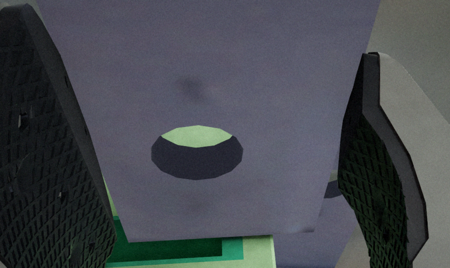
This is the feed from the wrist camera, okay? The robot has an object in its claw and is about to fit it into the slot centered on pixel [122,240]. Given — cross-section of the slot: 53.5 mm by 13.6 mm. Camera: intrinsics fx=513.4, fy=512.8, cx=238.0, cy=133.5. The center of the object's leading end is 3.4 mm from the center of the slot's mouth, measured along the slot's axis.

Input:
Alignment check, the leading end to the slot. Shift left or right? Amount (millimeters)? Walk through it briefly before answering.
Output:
Leading end at (221, 221), slot at (122, 240)
Gap along the axis ≈ 3.4 mm
Pushed straight in, it lands at (221, 229)
Its miss has a component of 99.6 px right
Scale that way ≈ 3.77 px/mm
Offset = 99.6 / 3.77 = 26.4 mm
Answer: Left, 26.4 mm

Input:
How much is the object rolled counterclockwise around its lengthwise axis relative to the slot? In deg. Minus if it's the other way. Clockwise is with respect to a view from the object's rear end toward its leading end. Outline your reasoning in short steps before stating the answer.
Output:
Across its leading end, its midline runs from (129, 226) to (311, 216)
Matched to the slot, that would run from (129, 226) to (311, 217)
So it's rolled about 0°
Answer: 0

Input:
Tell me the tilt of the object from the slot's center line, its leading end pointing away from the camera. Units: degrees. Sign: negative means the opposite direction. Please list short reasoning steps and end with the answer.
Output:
If it were straight, the object would be seen about 36° from end-on
It's seen about 28° from end-on
Its rear end leans 36 - 28 = 8° towards the camera, so its leading end points away from the camera
Answer: +8

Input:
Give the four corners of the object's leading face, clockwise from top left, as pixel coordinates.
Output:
(131, 211), (309, 201), (314, 232), (128, 242)

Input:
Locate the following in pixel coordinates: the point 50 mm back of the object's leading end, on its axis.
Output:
(208, 94)

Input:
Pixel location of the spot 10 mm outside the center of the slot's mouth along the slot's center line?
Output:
(114, 217)

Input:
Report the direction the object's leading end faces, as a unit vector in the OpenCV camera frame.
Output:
[0.02, 0.62, 0.79]

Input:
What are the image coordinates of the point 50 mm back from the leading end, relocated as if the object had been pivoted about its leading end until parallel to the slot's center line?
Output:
(203, 71)
